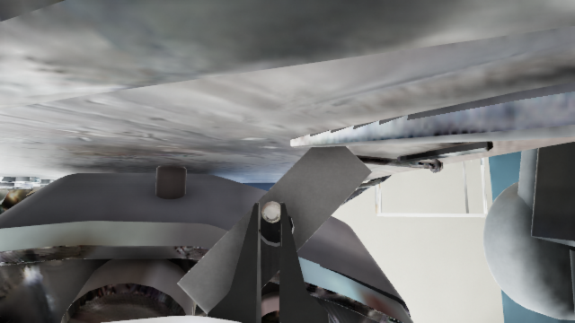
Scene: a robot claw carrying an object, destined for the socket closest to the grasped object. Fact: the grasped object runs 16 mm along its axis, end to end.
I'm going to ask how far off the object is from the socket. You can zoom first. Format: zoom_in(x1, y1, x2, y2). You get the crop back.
zoom_in(220, 160, 330, 270)
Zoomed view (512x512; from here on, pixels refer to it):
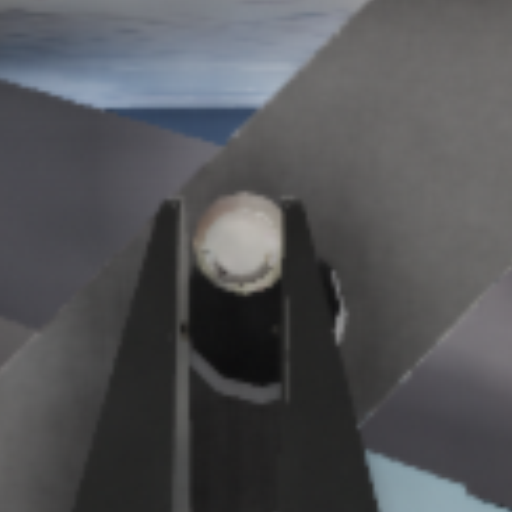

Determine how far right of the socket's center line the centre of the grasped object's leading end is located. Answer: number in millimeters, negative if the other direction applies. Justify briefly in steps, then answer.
Leading end at x=244, y=241, socket at x=260, y=316
Gap along the axis ≈ 2.4 mm
Pushed straight in, it lands at x=245, y=240
Its miss has a component of 15.7 px left
Scale that way ≈ 12.97 px/mm
Offset = 15.7 / 12.97 = 1.2 mm
Answer: -1.2

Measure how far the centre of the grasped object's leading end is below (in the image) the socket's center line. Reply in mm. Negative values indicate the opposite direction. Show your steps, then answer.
Leading end at x=244, y=241, socket at x=260, y=316
Gap along the axis ≈ 2.4 mm
Pushed straight in, it lands at x=245, y=240
Its miss has a component of 75.6 px up in the image
Scale that way ≈ 13.04 px/mm
Offset = 75.6 / 13.04 = 5.8 mm
Answer: -5.8

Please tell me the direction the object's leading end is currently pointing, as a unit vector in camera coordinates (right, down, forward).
[-0.03, 0.13, 0.99]

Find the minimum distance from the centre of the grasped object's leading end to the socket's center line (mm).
5.9 mm
